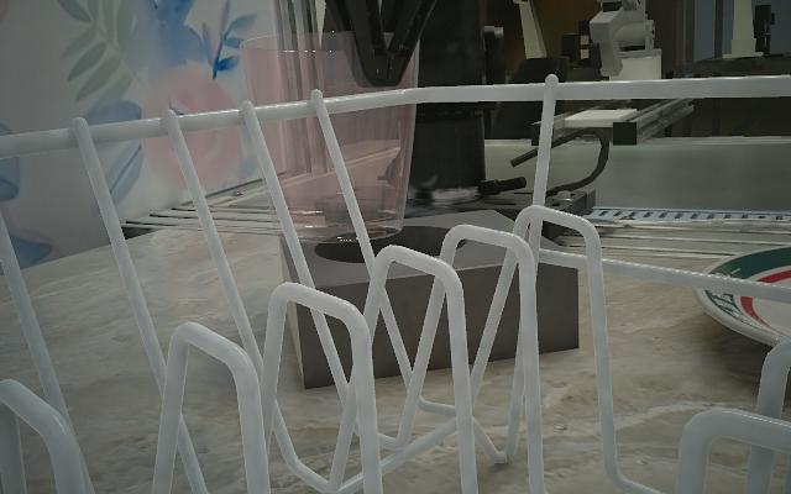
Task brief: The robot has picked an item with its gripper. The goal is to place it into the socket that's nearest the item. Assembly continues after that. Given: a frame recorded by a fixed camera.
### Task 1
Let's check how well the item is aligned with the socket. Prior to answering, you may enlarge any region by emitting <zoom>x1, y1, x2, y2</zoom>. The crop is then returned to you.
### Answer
<zoom>50, 0, 530, 480</zoom>
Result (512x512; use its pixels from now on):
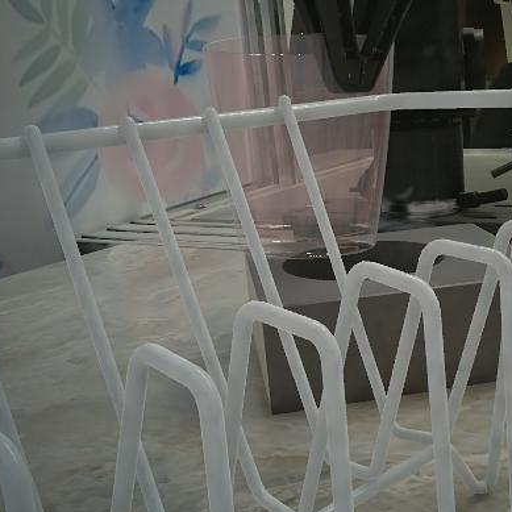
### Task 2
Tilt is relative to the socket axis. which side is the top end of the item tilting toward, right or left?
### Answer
right
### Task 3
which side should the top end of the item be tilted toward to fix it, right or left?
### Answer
left
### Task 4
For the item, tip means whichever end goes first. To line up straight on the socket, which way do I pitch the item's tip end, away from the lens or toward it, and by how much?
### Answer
Away from the lens, 5°
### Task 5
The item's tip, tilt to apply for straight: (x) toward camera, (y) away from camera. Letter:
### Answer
y
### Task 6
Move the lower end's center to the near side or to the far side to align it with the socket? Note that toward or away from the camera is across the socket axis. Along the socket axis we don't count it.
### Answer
near side
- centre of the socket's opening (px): (363, 258)
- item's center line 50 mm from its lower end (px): (303, 139)
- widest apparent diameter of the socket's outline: 164 px
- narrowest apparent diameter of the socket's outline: 38 px
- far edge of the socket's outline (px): (359, 241)
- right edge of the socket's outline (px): (445, 252)
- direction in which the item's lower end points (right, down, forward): [0.04, 0.99, 0.16]
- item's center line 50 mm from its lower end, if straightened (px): (299, 139)
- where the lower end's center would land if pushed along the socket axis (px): (309, 259)
